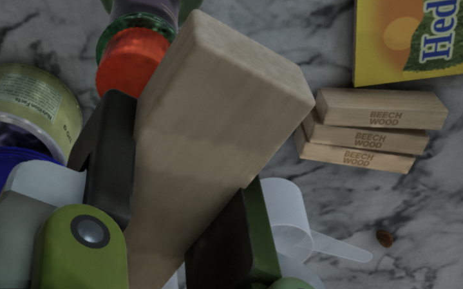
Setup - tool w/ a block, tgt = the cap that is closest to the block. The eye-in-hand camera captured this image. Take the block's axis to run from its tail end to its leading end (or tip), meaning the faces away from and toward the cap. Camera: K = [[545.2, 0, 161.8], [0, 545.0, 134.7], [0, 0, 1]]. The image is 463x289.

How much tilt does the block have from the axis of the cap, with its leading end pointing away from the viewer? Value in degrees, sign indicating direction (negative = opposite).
2
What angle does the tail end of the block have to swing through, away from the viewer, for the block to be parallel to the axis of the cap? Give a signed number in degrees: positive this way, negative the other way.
2
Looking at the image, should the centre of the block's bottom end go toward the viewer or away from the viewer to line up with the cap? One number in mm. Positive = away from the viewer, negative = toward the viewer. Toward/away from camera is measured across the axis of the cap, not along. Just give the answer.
3.4
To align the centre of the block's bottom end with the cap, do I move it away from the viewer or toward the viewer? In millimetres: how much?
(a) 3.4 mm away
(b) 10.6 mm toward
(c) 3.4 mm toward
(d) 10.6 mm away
a
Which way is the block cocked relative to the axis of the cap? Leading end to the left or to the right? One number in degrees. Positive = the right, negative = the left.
-2
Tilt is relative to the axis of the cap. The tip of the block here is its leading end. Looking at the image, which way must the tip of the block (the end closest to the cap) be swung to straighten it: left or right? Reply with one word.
right
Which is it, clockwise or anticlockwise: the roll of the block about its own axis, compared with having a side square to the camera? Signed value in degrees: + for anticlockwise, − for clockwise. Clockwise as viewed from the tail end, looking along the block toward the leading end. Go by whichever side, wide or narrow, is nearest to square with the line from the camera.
-28
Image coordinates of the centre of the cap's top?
(134, 86)
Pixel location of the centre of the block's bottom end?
(155, 169)
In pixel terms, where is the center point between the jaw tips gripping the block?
(163, 150)
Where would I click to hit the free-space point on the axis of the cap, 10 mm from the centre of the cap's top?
(131, 106)
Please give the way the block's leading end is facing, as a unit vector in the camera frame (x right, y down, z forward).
[0.00, -0.57, 0.82]
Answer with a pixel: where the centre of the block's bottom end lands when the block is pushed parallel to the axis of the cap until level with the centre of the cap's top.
(162, 79)
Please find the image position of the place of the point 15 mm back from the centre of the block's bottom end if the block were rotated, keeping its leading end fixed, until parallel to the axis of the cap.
(152, 216)
